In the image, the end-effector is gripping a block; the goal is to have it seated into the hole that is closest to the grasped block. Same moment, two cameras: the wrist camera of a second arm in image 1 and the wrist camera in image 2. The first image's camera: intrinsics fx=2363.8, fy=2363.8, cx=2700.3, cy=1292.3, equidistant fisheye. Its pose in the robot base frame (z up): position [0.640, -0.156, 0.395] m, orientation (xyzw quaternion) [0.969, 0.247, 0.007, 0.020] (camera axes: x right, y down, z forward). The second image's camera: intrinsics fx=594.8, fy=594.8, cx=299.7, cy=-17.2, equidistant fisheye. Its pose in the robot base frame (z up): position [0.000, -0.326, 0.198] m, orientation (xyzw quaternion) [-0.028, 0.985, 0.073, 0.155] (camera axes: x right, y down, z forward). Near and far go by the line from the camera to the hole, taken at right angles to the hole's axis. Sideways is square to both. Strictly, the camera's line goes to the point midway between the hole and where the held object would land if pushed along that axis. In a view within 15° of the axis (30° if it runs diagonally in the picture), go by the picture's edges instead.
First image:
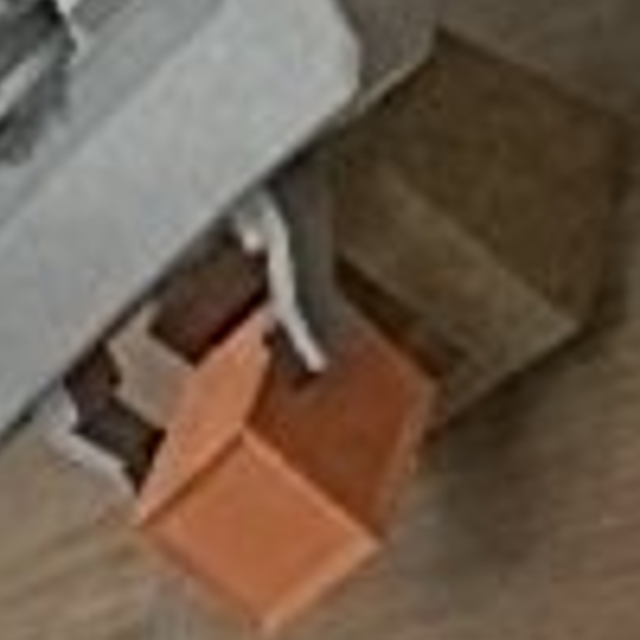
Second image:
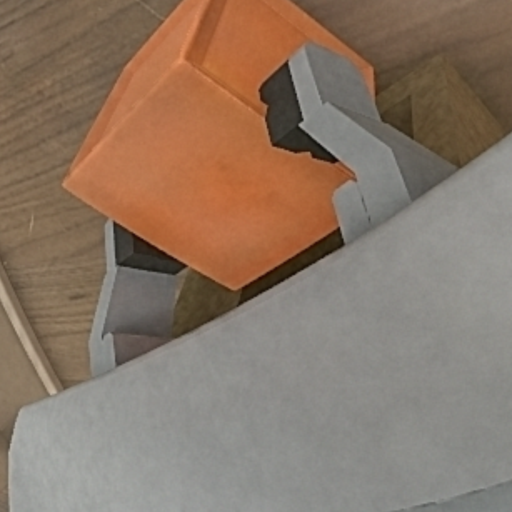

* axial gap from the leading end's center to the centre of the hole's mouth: 11 mm
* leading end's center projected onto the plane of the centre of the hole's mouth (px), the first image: (325, 344)
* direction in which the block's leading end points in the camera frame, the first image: [-0.31, -0.89, 0.34]
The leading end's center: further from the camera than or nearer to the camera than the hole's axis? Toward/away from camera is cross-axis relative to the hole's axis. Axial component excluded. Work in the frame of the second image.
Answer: nearer
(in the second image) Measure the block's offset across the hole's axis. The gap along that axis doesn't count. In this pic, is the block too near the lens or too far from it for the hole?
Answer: Too near
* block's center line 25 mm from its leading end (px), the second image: (235, 129)
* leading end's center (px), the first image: (313, 378)
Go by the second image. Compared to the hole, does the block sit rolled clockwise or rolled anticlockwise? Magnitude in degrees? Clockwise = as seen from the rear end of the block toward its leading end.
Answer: 1.2 degrees clockwise
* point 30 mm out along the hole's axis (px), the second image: (257, 130)
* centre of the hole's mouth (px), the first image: (333, 346)
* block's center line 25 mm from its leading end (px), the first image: (285, 450)
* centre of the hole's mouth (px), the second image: (329, 199)
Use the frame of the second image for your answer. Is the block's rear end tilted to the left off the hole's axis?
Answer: yes
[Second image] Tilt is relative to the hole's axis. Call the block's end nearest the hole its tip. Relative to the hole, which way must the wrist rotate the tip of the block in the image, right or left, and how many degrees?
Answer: Left, 9.1 degrees
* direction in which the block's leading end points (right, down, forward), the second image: [0.75, 0.62, 0.24]
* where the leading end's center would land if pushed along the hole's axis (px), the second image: (332, 202)
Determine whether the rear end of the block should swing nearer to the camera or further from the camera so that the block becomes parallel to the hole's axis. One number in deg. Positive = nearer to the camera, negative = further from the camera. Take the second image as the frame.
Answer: -0.9
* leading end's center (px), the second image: (308, 178)
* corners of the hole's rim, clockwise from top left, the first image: (201, 338), (320, 238), (470, 355), (348, 444)
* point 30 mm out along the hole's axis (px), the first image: (300, 443)
